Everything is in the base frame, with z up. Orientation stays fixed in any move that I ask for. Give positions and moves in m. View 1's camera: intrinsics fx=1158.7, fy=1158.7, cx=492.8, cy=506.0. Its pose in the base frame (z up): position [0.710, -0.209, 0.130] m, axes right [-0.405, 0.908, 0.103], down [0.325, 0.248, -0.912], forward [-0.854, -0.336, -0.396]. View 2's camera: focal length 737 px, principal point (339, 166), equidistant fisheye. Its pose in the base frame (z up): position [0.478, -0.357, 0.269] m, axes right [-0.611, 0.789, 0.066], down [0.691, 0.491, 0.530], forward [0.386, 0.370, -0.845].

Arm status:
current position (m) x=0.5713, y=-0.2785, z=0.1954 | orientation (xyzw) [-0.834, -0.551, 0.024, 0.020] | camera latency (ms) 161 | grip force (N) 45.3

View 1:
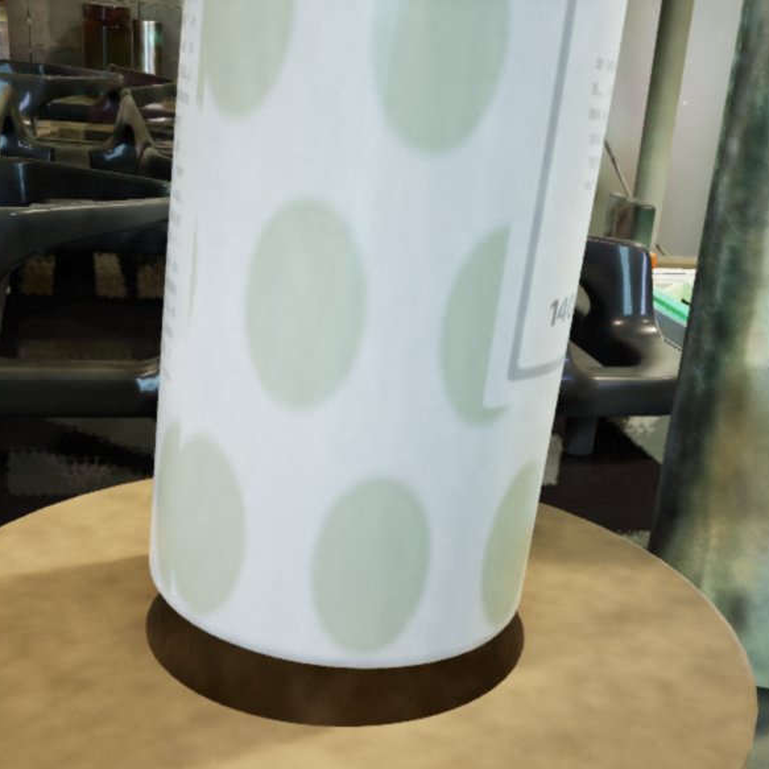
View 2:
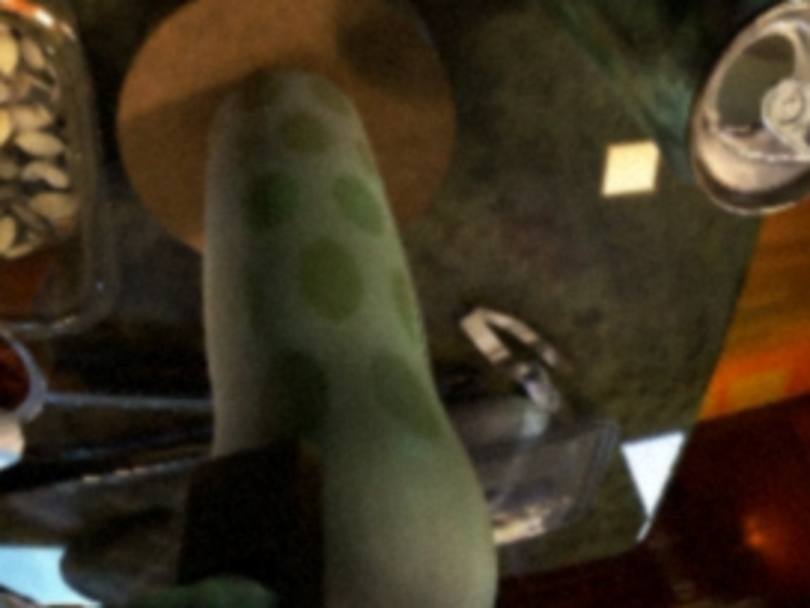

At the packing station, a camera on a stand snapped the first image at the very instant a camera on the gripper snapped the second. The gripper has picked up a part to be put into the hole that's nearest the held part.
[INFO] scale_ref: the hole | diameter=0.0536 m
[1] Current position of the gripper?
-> x=0.5713, y=-0.2785, z=0.1954

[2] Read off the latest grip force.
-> 45.3 N

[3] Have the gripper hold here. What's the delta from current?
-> x=0.0000, y=0.0000, z=0.0000
